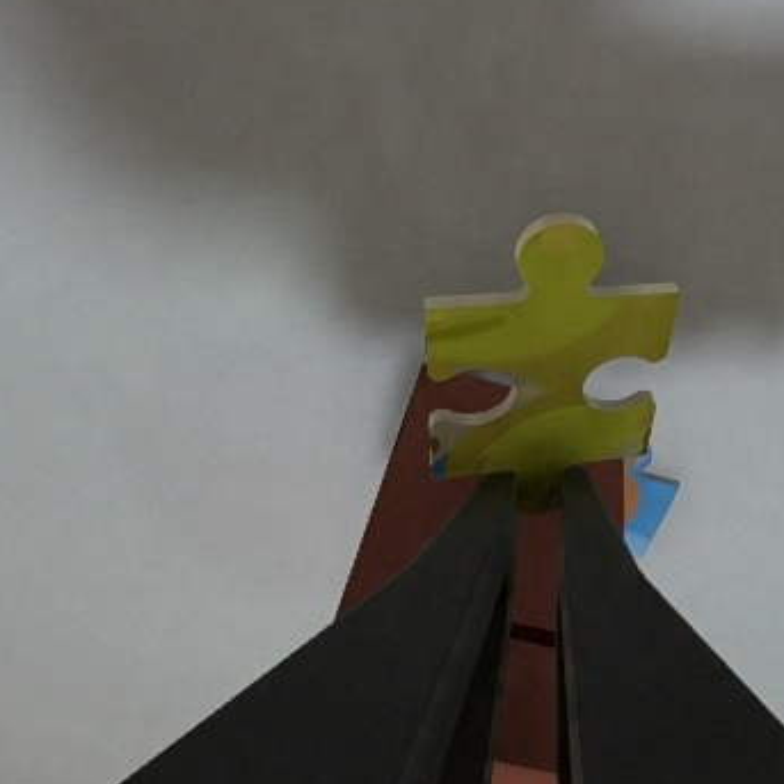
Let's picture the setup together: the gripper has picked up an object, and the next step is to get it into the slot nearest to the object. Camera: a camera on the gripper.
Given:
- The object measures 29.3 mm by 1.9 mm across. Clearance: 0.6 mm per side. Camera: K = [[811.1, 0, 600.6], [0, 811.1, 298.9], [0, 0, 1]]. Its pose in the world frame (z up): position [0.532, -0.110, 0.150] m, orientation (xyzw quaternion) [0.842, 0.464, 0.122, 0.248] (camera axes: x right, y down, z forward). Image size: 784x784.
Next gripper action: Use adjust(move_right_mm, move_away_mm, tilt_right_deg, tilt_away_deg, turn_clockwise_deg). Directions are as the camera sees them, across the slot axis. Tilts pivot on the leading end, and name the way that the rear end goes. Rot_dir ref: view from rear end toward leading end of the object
adjust(1.5, 4.2, 11, 9, 16)
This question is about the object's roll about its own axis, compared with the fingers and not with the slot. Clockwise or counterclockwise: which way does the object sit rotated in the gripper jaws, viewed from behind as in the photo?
Counterclockwise
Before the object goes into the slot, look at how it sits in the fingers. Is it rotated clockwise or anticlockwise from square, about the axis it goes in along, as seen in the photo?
It's rotated anticlockwise from square.
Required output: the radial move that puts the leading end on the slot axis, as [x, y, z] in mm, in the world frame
[1.8, 1.5, -3.8]
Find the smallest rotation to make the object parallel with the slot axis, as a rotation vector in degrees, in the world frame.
[-5, -4, -12]
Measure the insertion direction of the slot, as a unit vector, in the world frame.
[0.62, -0.78, 0.00]
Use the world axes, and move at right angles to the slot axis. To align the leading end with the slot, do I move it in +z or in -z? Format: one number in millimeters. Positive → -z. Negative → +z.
3.8
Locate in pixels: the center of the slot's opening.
(497,626)
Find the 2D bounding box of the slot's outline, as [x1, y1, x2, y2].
[406, 598, 583, 654]
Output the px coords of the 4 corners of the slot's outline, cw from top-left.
(410,598), (583,638), (582,654), (406,615)
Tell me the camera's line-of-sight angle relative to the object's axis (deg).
36
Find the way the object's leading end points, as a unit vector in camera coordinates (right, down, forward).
[-0.10, 0.77, 0.63]
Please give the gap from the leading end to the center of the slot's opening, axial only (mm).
33.3
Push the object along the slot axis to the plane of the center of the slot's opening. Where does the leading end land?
(480,643)
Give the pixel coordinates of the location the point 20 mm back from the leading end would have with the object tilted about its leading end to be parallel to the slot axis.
(579,406)
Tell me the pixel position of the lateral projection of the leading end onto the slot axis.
(554,493)
